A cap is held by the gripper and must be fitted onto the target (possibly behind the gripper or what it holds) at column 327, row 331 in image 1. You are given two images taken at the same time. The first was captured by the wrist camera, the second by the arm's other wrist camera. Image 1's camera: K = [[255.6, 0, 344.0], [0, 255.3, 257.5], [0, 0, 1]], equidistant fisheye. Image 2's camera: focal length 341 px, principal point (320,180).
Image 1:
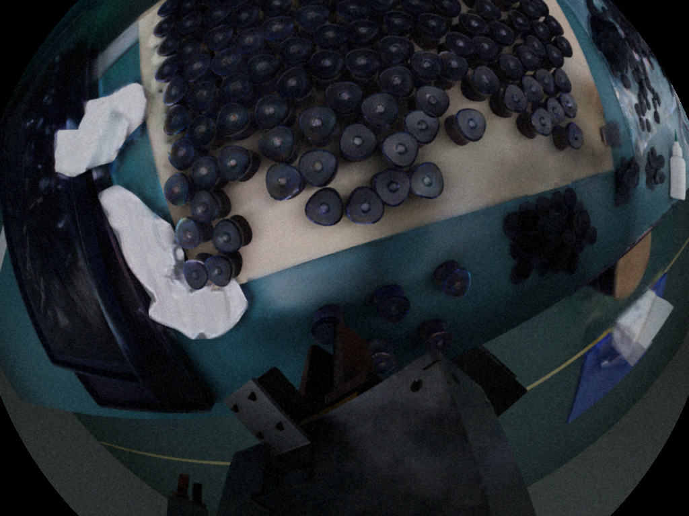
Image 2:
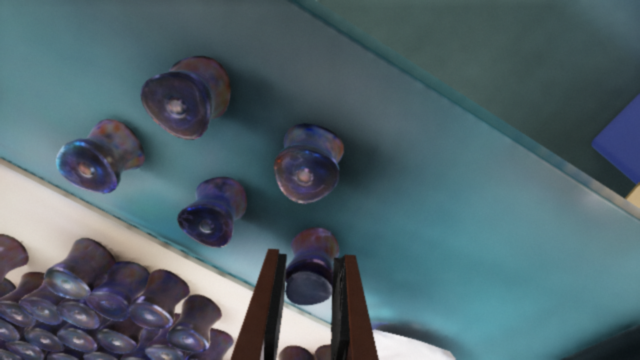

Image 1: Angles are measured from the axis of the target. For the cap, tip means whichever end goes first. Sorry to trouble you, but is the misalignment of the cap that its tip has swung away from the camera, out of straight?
No
